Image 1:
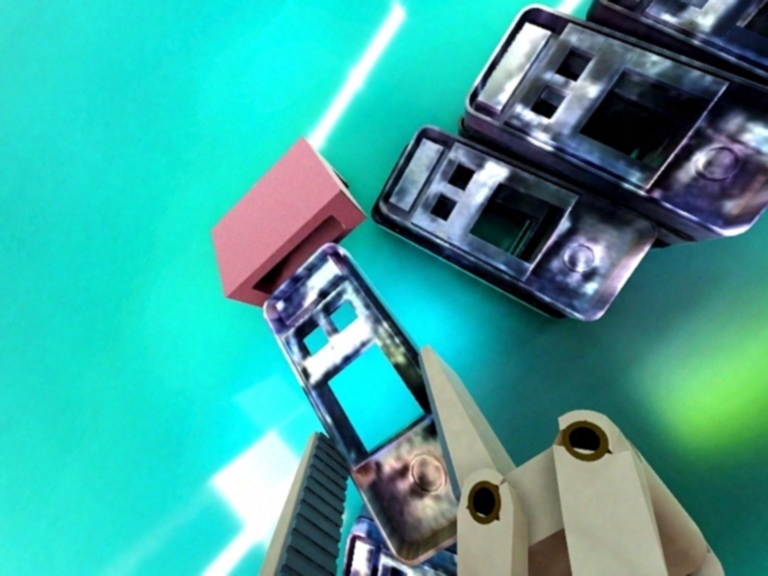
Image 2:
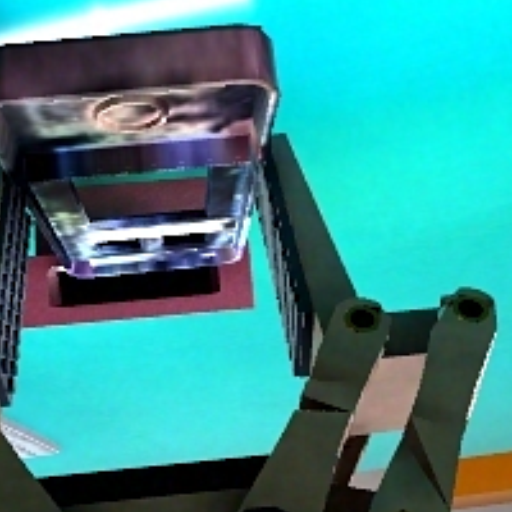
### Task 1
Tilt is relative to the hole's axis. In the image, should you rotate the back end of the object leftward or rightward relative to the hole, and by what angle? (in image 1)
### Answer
Leftward, 8°
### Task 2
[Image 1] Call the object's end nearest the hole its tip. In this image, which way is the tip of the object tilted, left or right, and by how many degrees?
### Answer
Left, 8 degrees
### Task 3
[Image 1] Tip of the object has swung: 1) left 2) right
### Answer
1
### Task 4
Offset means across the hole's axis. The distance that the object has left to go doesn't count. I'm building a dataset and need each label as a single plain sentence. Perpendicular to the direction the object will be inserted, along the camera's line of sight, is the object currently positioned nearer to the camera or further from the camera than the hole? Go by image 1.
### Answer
It is positioned further from the camera.
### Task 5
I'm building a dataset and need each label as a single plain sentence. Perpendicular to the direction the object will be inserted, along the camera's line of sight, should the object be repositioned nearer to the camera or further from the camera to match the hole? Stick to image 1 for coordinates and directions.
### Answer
It should be repositioned nearer to the camera.
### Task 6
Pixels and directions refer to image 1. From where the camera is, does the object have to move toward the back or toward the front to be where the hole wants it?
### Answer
front
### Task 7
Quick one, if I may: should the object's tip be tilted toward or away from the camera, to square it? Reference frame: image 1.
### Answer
Away
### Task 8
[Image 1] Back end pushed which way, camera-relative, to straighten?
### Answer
Toward the camera.
